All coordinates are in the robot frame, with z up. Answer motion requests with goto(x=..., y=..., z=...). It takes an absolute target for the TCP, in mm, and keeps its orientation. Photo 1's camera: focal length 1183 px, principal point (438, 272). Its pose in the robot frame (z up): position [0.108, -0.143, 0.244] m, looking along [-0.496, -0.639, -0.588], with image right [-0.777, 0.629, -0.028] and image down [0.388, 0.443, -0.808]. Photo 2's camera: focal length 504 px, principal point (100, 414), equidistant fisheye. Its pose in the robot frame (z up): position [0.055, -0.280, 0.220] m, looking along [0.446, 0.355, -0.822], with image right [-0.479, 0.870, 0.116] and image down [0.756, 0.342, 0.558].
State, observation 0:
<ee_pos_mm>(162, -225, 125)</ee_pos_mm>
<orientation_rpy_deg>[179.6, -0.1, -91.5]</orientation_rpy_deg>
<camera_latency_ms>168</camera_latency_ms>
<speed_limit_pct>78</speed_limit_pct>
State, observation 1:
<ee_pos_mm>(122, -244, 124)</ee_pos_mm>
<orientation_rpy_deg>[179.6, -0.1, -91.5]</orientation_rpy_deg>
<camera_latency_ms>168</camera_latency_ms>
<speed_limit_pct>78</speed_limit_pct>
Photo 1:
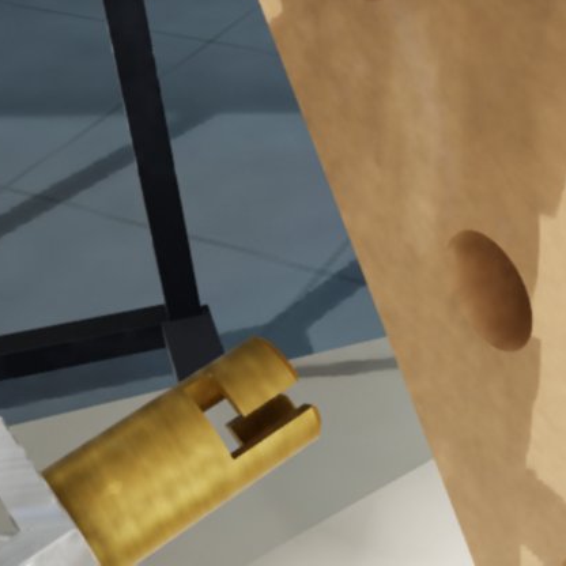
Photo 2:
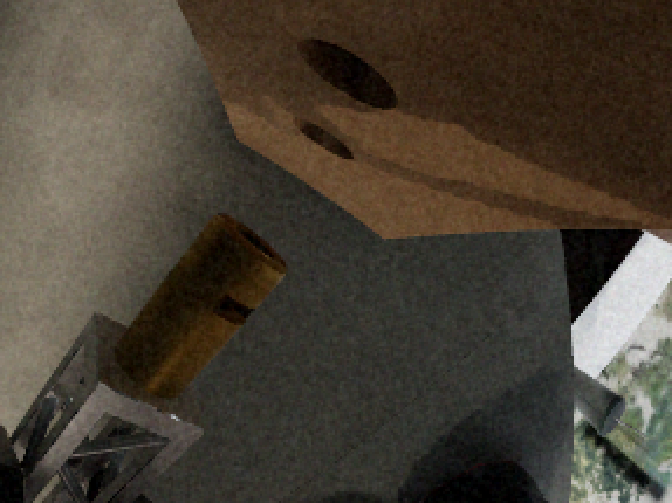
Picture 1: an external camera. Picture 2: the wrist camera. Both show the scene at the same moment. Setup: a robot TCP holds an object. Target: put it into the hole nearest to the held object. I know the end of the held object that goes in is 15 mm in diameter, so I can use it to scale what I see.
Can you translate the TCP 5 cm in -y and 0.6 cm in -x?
goto(x=116, y=-294, z=124)
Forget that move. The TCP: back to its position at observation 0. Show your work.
Now at (122, -244, 124)
Move by (40, 19, 1)
x: 122 + 40 = 162
y: -244 + 19 = -225
z: 124 + 1 = 125
=> goto(x=162, y=-225, z=125)
